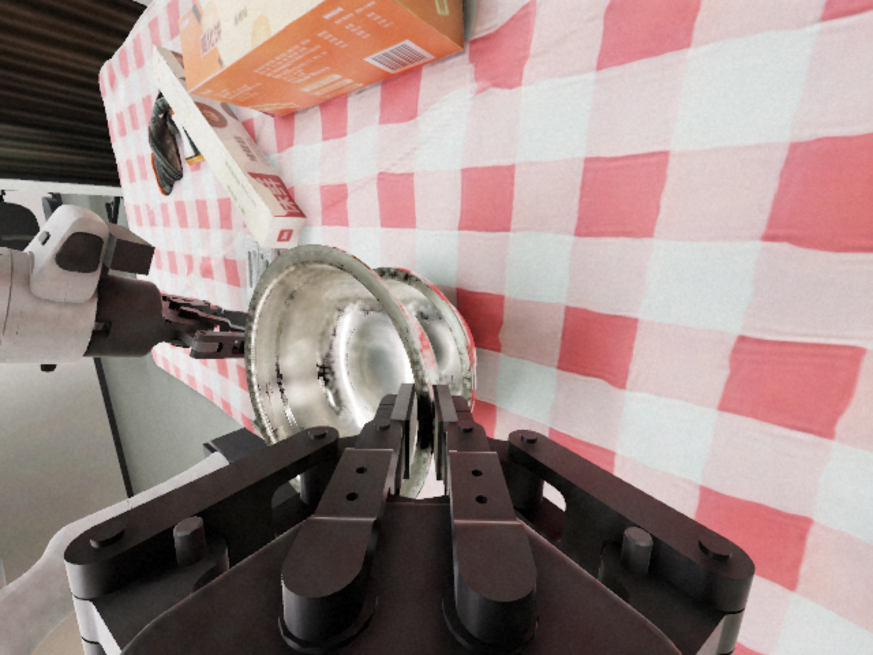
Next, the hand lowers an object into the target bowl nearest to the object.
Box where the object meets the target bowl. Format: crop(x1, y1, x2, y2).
crop(220, 50, 710, 540)
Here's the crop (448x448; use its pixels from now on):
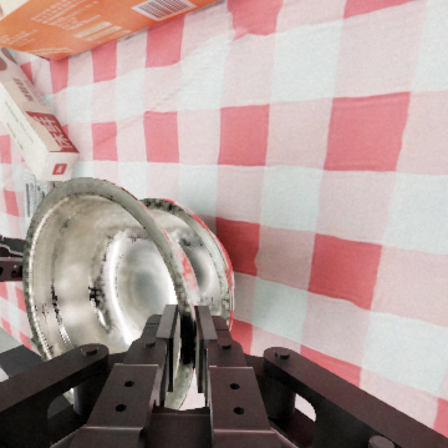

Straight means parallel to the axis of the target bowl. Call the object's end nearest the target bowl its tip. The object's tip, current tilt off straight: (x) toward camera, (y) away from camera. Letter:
y

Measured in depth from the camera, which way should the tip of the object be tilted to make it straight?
Toward the camera

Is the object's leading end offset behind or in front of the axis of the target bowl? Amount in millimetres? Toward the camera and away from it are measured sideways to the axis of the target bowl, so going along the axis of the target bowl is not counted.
in front, 32.8 mm

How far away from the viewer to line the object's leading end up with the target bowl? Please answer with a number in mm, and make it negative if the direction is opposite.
+32.8

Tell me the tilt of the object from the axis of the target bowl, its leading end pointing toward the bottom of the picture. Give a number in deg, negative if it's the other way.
+2

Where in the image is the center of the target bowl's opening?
(158, 285)

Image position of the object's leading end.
(149, 289)

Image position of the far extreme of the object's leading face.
(114, 302)

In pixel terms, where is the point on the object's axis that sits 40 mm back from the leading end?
(96, 307)

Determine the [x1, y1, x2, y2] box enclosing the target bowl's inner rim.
[110, 207, 221, 359]

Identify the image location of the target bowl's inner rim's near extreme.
(215, 264)

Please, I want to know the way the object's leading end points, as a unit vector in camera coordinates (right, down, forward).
[0.58, -0.14, 0.80]

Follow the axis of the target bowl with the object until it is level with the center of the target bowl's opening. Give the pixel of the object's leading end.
(187, 275)

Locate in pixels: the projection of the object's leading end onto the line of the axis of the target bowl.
(120, 299)
